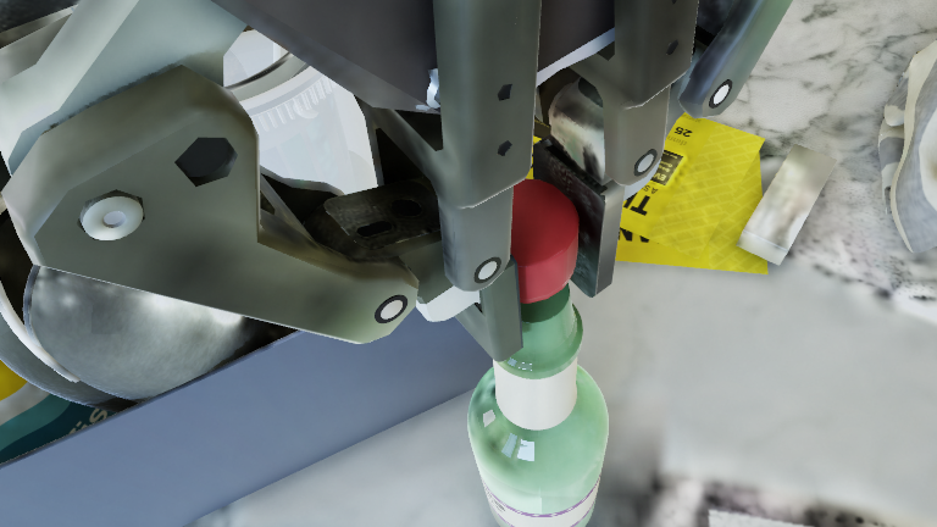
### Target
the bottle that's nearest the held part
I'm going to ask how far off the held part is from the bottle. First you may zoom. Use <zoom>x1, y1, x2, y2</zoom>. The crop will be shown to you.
<zoom>420, 170, 600, 350</zoom>
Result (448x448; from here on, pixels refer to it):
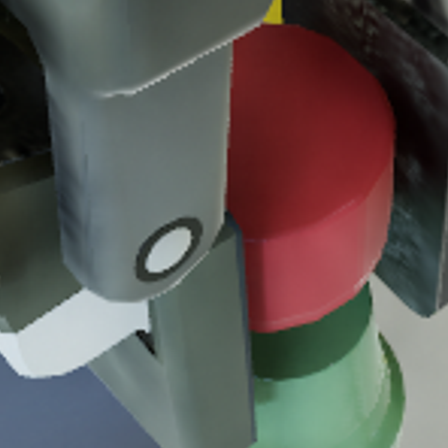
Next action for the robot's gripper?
Shift the held part 1 mm to the right and 1 mm toward the viewer. Then guide it straight on.
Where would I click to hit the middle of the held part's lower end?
[260, 223]
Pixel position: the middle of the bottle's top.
[279, 300]
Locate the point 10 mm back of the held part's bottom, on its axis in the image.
[255, 157]
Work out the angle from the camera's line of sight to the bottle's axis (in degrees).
32
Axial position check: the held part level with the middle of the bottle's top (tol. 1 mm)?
No
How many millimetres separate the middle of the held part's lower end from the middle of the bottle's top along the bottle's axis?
11 mm
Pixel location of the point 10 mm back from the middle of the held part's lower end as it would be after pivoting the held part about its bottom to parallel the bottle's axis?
[256, 157]
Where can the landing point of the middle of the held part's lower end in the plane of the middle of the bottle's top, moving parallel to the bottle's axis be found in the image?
[265, 290]
